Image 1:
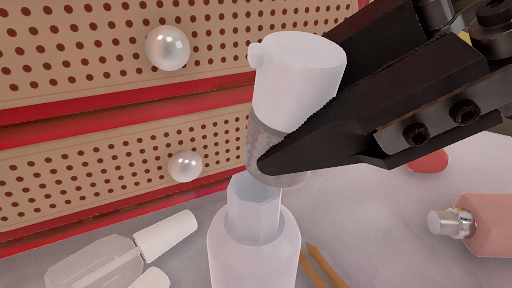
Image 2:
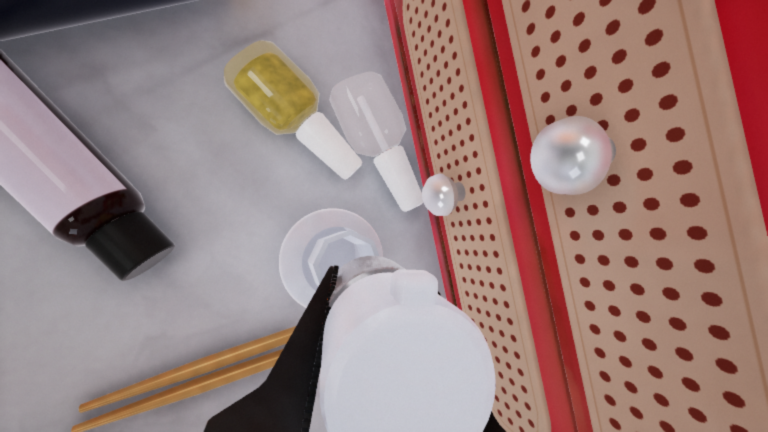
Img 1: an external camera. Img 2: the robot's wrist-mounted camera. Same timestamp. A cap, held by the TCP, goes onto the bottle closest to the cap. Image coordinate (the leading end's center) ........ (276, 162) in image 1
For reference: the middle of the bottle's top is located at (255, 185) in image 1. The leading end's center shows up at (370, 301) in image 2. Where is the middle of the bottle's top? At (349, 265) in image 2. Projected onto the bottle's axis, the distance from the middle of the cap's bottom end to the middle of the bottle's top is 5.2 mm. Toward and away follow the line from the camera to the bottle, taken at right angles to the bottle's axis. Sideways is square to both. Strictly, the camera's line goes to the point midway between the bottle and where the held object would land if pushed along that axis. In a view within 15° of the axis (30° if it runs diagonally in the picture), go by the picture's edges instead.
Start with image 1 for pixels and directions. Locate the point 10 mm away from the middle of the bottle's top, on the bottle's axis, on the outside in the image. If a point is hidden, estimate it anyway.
(255, 163)
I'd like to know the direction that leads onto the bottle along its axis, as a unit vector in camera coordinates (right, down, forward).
[-0.02, 0.83, 0.56]
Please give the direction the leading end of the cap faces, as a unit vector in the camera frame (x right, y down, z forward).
[-0.12, 0.74, 0.66]
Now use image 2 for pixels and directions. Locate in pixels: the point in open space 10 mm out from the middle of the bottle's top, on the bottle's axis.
(357, 268)
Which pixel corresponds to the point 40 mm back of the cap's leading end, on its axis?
(405, 374)
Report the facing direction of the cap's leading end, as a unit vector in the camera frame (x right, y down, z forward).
[-0.17, 0.01, 0.99]
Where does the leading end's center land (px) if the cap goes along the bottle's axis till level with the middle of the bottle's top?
(365, 297)
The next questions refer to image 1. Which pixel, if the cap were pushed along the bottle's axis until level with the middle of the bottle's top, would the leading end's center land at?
(276, 173)
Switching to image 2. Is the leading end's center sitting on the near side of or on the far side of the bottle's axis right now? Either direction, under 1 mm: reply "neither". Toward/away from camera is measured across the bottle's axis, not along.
far side
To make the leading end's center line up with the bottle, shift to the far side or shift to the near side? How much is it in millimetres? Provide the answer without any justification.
near side, 9 mm
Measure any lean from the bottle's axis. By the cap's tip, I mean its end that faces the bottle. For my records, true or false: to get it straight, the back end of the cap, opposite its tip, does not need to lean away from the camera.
False
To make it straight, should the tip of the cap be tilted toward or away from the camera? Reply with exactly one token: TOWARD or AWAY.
TOWARD
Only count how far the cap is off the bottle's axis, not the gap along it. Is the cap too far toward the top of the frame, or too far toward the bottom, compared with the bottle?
Too far toward the bottom
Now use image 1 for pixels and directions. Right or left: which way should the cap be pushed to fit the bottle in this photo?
It should be pushed to the left.
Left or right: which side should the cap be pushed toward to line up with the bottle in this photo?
left
